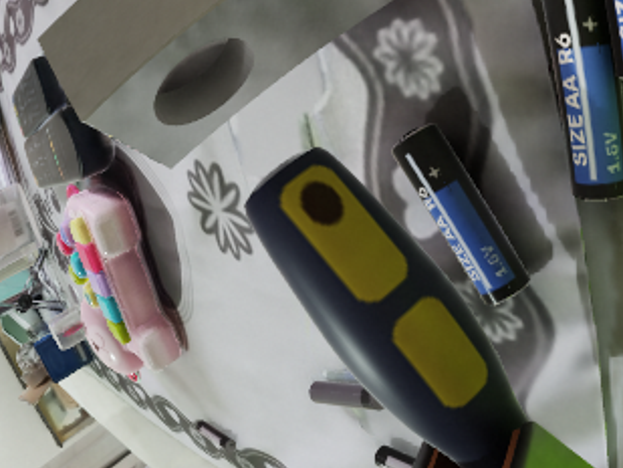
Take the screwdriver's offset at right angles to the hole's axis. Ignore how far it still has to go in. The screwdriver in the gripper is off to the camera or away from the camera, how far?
Away from the camera, 6.8 mm.
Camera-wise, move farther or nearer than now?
Nearer
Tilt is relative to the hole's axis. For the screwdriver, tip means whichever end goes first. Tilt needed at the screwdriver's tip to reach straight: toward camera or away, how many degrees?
Away, 13°
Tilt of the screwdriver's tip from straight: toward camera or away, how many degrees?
Toward, 13°
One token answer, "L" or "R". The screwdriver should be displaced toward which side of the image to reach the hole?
L
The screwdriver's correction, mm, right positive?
-0.9 mm
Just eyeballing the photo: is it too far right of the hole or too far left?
It's too far right.
